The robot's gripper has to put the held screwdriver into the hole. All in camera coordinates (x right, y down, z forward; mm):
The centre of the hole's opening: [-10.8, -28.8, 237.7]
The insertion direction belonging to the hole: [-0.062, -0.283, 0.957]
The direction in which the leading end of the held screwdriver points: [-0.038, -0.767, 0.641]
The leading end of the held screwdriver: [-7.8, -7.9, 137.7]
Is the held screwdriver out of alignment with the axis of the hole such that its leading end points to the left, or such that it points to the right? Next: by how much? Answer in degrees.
1° right
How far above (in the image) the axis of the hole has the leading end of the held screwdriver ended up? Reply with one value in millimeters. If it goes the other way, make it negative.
8.3
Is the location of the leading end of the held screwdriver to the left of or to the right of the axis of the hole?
Left
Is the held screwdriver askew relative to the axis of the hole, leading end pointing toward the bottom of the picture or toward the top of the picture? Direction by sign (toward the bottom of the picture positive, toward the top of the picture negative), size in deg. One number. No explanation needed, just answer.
-34
